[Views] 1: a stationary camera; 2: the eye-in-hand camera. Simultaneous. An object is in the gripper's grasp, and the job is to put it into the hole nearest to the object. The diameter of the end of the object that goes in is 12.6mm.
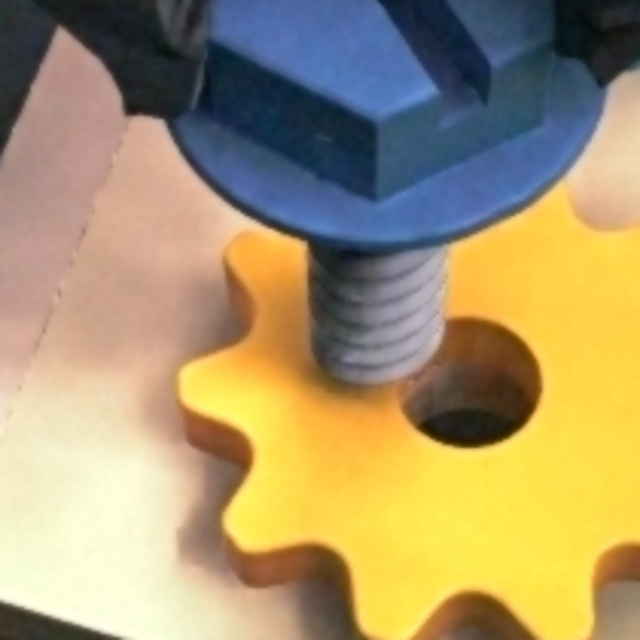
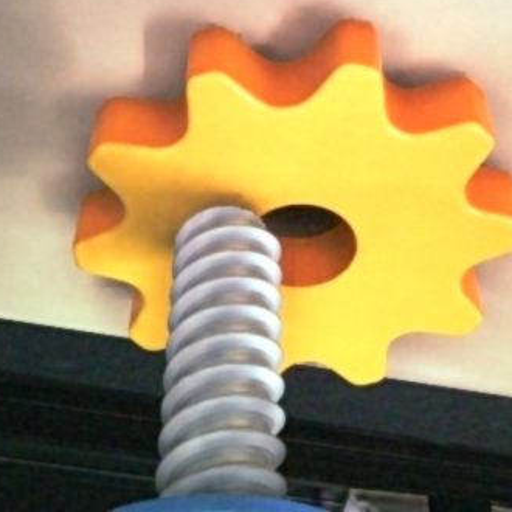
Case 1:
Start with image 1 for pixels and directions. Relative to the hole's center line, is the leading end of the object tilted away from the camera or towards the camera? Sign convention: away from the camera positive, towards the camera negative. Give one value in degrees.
0

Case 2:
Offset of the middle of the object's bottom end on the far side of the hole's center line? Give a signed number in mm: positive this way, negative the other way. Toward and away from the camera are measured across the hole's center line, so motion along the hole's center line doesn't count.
3.2

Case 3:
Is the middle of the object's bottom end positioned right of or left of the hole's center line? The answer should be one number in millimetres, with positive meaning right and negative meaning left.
-9.0

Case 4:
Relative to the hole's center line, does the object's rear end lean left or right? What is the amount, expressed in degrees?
1° right
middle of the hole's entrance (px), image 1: (467, 381)
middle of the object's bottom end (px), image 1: (370, 340)
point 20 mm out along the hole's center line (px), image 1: (473, 277)
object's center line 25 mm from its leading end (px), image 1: (371, 204)
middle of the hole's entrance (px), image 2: (300, 247)
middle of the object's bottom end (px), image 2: (222, 240)
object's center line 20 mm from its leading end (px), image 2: (218, 372)
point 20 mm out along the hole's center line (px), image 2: (303, 376)
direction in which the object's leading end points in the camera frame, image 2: [-0.05, -0.65, 0.76]
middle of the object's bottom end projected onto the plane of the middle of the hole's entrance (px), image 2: (223, 229)
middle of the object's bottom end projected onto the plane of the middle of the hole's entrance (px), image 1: (370, 348)
